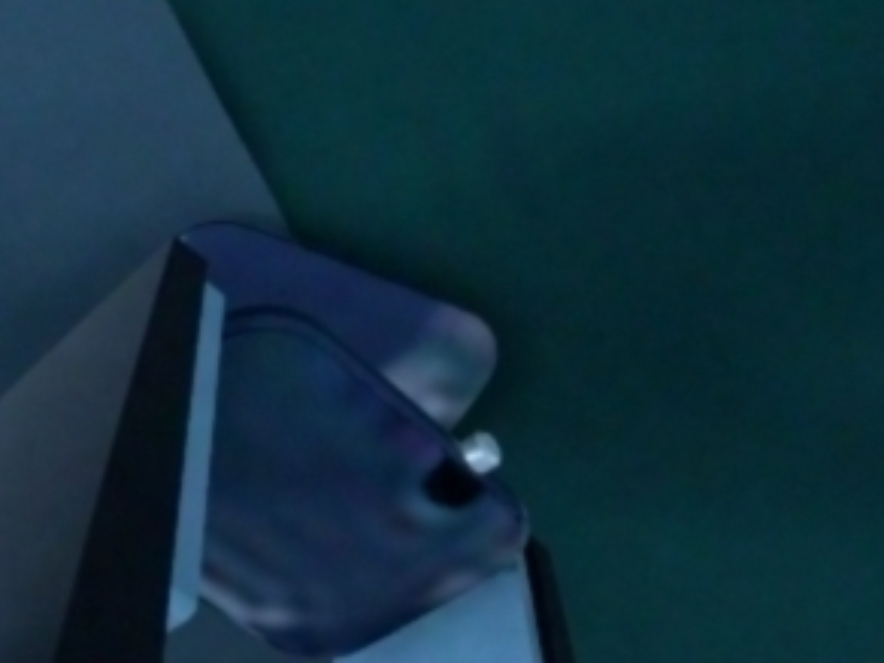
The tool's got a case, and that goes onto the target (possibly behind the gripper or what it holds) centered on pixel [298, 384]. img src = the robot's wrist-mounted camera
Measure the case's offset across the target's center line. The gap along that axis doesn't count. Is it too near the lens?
Yes
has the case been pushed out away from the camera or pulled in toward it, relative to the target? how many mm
pulled in toward the camera, 9.7 mm
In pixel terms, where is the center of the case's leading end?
[306, 478]
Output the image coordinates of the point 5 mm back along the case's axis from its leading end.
[306, 512]
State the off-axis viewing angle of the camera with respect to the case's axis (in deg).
44
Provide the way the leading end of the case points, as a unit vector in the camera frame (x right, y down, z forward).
[0.02, -0.72, 0.69]
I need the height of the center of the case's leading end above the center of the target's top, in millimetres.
28.0
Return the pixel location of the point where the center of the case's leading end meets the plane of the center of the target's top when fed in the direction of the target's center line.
[304, 325]
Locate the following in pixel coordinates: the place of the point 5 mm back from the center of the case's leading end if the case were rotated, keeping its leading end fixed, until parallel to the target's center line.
[306, 512]
